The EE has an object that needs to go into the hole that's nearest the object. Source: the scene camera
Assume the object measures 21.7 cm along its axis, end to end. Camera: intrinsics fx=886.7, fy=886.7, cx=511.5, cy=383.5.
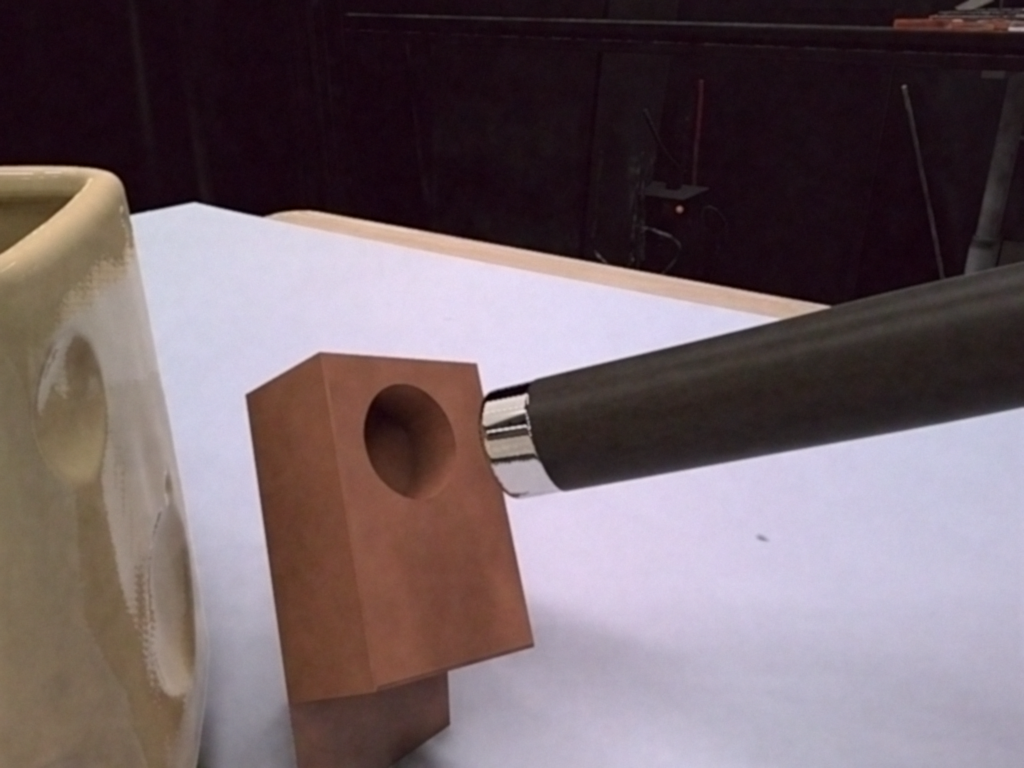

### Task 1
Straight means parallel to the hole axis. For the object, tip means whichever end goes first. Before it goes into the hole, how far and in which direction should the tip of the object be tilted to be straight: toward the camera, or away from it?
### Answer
19.2° away from the camera
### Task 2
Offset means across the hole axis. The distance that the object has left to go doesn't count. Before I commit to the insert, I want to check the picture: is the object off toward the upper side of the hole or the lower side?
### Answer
It's off toward the lower side in the picture.
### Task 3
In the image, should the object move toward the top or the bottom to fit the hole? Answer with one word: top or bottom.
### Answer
top
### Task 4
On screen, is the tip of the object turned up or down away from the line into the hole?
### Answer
up
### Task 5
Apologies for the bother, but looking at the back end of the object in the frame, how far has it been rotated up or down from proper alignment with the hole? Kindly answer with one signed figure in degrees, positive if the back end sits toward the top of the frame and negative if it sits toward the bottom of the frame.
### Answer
-6.9°
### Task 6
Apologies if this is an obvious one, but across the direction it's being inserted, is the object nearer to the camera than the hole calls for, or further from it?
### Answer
further
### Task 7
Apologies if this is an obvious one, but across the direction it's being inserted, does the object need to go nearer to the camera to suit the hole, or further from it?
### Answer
nearer
